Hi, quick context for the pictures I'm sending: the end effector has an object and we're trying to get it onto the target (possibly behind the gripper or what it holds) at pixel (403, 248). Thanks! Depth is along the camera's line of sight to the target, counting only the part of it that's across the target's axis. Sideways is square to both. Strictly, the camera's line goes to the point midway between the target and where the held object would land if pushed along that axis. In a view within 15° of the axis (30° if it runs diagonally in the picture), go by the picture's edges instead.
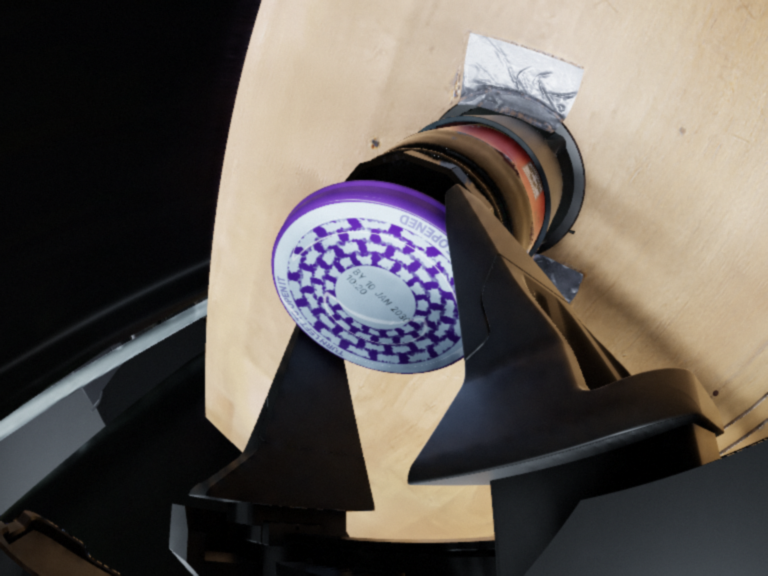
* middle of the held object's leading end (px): (381, 284)
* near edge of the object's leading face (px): (466, 221)
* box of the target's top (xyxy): [328, 153, 496, 329]
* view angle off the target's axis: 33 degrees
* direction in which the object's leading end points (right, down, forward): [0.28, -0.63, 0.73]
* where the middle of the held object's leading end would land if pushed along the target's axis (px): (403, 266)
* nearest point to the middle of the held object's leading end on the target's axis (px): (381, 264)
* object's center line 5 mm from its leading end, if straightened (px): (372, 291)
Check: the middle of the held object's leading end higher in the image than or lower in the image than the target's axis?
lower
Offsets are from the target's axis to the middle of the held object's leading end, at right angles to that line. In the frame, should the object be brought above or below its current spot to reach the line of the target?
Above
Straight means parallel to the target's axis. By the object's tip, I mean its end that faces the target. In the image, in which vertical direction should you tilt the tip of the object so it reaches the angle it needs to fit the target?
Down
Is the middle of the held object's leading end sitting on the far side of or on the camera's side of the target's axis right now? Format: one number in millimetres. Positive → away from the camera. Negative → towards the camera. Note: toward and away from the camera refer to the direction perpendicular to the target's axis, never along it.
4.6
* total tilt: 18 degrees
